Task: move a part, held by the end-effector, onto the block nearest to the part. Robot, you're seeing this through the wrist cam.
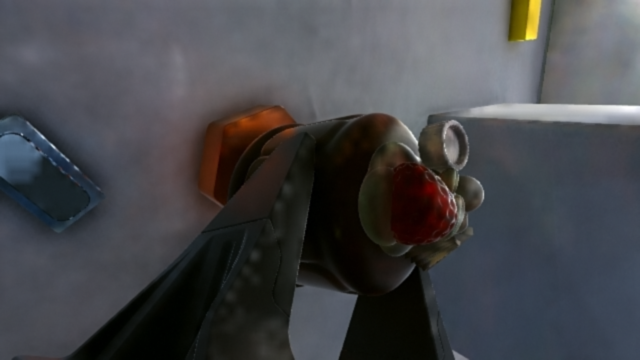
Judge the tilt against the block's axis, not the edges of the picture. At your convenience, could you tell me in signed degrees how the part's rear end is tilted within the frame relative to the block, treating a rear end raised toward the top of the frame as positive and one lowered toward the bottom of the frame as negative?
+14°

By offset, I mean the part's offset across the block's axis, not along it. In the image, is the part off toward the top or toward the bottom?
Bottom

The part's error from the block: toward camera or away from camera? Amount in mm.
Away from camera, 9 mm.
